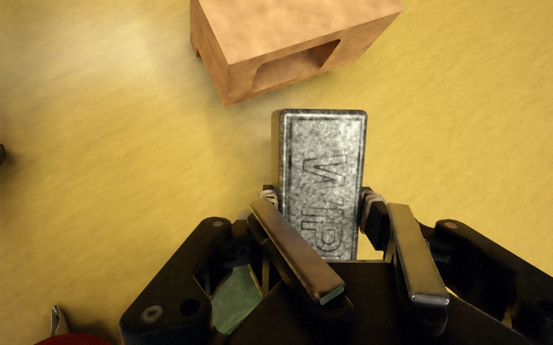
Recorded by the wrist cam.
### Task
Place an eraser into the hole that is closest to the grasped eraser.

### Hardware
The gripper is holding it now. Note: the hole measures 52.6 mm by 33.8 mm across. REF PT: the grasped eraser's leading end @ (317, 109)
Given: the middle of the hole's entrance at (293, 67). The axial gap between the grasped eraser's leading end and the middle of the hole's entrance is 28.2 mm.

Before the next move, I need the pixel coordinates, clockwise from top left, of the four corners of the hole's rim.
(257, 64), (343, 37), (320, 69), (249, 94)
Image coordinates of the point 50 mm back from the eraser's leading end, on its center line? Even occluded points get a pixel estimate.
(314, 192)
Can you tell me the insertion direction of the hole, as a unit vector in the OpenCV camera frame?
[-0.42, -0.91, 0.05]
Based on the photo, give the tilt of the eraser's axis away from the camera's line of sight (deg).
88.2 deg
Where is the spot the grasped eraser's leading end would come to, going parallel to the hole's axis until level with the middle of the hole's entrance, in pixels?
(296, 66)
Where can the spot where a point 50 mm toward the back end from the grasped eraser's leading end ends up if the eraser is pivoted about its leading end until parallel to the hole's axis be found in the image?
(354, 187)
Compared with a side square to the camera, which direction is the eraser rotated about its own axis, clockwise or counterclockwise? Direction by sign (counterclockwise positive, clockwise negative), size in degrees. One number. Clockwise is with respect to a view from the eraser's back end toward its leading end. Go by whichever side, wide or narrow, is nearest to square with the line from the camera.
-19.6
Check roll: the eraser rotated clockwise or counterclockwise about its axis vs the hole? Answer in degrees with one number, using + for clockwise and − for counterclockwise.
-6.2
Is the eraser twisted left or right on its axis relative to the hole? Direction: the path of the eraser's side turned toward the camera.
left
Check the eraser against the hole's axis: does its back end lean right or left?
left
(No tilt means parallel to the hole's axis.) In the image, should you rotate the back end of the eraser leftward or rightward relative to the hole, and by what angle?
Rightward, 27.7°
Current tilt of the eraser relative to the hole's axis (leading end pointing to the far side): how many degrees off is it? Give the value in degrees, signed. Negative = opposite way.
-9.0
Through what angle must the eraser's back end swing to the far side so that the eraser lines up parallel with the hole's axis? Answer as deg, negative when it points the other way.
-9.0
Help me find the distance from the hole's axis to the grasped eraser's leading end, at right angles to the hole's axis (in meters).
0.0018 m
